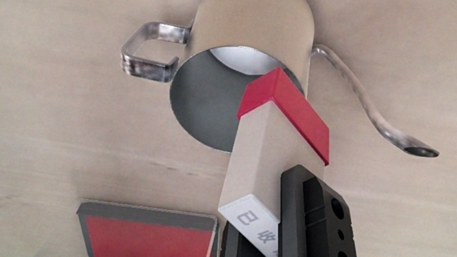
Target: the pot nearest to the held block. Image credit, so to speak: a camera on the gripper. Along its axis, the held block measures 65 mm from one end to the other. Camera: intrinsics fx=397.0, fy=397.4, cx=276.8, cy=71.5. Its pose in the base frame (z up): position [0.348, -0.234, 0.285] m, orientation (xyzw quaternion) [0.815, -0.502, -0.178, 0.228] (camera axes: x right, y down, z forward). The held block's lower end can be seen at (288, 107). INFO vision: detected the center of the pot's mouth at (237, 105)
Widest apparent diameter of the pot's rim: 134 px
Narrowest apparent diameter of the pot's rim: 105 px
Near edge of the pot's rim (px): (243, 47)
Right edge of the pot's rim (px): (303, 114)
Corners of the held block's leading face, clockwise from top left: (245, 85), (279, 65), (330, 129), (297, 145)
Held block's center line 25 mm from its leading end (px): (283, 146)
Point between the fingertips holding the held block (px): (283, 210)
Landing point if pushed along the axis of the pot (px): (289, 96)
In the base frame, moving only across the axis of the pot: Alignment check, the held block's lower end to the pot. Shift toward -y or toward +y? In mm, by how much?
+y, 18.9 mm
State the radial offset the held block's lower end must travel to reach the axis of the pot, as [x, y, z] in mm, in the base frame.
[-16.0, 18.9, 0.0]
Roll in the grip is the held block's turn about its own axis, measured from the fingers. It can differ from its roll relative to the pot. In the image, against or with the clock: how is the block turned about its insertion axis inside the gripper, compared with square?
with the clock
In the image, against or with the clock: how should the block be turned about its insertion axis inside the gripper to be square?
against the clock
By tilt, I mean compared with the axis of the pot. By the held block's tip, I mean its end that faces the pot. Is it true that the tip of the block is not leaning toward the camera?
Yes
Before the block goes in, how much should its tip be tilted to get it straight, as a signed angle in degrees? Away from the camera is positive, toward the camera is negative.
-2°
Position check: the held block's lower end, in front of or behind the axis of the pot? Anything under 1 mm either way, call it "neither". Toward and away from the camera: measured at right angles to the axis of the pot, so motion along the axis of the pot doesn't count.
In front
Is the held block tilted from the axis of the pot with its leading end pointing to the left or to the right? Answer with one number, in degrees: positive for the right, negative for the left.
3
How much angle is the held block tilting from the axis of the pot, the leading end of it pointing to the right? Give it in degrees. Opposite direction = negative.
3
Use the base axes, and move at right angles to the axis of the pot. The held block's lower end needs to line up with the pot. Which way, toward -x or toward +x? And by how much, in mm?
-x, 16.0 mm
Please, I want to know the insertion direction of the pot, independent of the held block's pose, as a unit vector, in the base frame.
[0.00, 0.00, -1.00]
